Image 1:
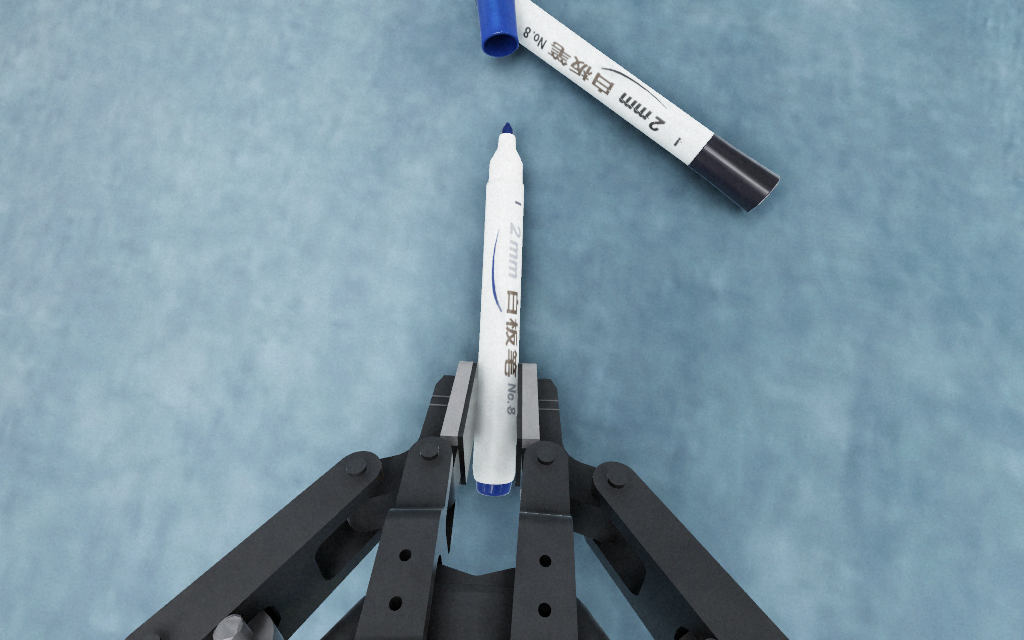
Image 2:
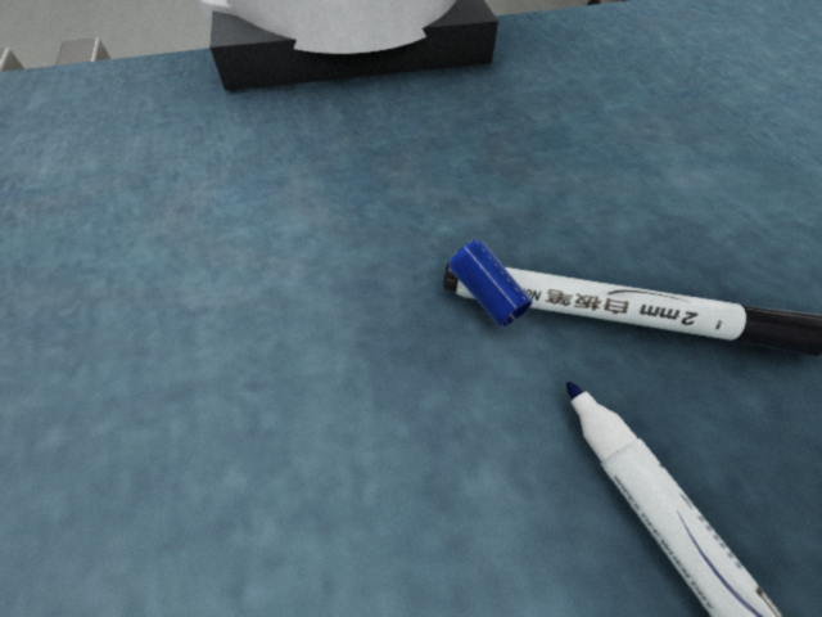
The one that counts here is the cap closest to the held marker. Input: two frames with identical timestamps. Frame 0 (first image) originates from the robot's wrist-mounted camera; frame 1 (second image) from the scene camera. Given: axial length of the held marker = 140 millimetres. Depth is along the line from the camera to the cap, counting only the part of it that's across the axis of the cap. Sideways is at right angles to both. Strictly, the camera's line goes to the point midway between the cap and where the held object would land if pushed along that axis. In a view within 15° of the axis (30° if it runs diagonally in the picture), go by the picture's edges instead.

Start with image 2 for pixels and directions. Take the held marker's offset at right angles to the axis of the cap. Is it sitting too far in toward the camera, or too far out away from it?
Too far out away from it
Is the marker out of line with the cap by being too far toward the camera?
No
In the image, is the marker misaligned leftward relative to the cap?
Yes
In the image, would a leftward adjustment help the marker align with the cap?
No
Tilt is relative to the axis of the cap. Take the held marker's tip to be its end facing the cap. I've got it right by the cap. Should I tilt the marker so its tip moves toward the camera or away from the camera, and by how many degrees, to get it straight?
Tip toward the camera, 10°
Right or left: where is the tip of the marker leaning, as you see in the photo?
right
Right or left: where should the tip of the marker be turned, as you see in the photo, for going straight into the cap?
left
